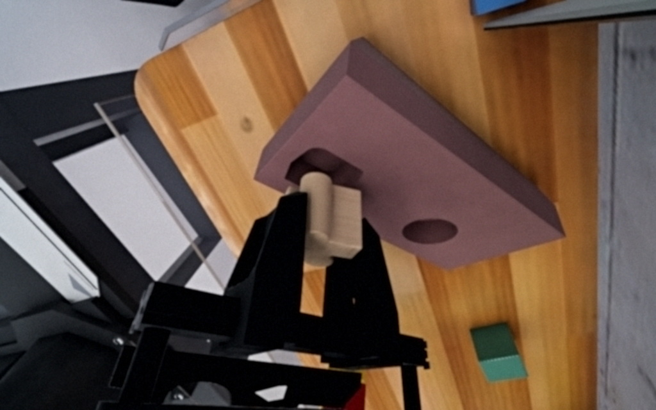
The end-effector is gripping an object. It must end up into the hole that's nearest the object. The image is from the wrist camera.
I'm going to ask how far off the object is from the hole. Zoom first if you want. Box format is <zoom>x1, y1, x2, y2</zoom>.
<zoom>240, 70, 420, 250</zoom>
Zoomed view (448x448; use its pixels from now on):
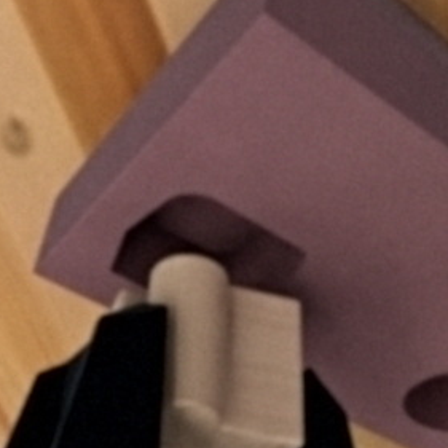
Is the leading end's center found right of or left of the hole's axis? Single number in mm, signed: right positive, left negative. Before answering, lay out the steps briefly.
Leading end at [198, 312], hole at [204, 262]
Gap along the axis ≈ 9.7 mm
Pushed straight in, it lands at [205, 268]
Its miss has a component of 2.0 px right
Scale that way ≈ 5.68 px/mm
Offset = 2.0 / 5.68 = 0.4 mm
So: 0.4
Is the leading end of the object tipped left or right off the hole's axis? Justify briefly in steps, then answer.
Leading end at [198, 312]
20 mm back along its center line: [192, 418]
If it were straight, that would be at [182, 417]
The difference has a component of 9.6 px right
At about 6.41 px/mm, that's 9.6 / 6.41 = 1.5 mm
Its rear end leans asin(1.5 / 20) = 4° that way, so its leading end points left
So: Left
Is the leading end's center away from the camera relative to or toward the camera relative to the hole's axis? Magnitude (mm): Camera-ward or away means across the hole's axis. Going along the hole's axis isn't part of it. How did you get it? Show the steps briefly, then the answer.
Leading end at [198, 312], hole at [204, 262]
Gap along the axis ≈ 9.7 mm
Pushed straight in, it lands at [205, 268]
Its miss has a component of 5.5 px away from the camera
Scale that way ≈ 3.51 px/mm
Offset = 5.5 / 3.51 = 1.6 mm
So: 1.6 mm away
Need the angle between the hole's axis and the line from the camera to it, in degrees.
52
